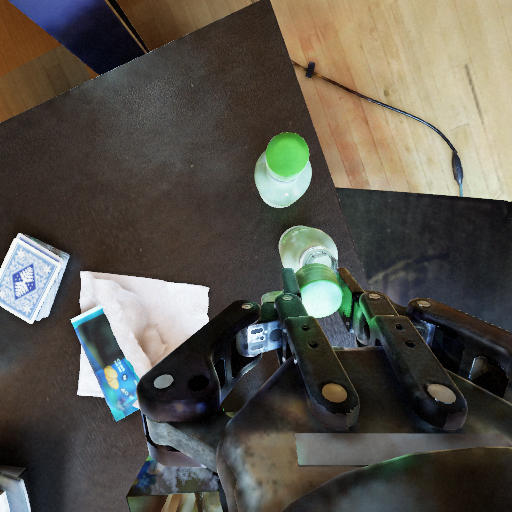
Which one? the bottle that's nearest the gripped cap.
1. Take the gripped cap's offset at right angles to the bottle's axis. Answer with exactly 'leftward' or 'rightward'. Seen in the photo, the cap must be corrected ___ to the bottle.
rightward
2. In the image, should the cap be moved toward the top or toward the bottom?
Top
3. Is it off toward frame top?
No
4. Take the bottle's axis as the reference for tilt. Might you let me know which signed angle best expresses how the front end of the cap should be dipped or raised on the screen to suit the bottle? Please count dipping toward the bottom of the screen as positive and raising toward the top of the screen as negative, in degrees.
+20°
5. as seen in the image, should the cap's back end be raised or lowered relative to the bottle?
it should be raised.
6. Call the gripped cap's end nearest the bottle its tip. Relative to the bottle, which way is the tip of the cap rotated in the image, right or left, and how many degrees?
Left, 3 degrees
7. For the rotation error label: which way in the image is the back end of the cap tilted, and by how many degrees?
Right, 3°
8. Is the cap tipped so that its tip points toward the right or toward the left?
Its tip points toward the left.
